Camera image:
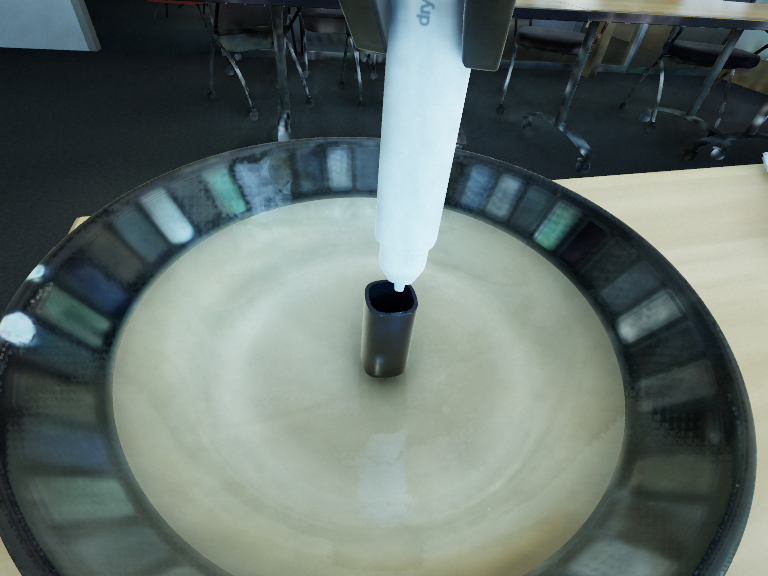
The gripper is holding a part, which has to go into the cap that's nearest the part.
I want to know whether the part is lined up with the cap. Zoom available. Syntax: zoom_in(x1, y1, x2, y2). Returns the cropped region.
zoom_in(330, 190, 470, 330)
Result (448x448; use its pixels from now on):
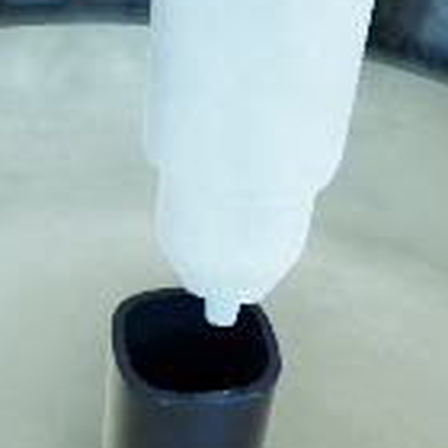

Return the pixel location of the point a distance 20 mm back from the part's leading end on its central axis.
(239, 174)

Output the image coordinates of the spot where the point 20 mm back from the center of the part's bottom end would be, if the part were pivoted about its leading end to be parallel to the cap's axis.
(240, 164)

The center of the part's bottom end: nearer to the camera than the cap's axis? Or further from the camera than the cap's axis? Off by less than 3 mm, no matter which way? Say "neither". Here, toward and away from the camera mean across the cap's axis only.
neither

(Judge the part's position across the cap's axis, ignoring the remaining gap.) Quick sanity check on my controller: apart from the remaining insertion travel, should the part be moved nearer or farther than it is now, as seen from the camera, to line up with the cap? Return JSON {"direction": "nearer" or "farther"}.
{"direction": "nearer"}

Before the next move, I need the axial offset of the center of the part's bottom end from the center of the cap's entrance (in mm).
1.8

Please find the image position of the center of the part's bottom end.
(220, 318)

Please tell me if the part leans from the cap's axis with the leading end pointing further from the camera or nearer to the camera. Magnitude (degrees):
4.3 degrees further

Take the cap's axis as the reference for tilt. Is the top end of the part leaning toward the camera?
Yes

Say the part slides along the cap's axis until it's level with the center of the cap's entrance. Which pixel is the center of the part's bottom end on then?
(219, 331)

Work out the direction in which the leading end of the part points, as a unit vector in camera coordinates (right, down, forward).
[-0.06, 0.69, 0.72]
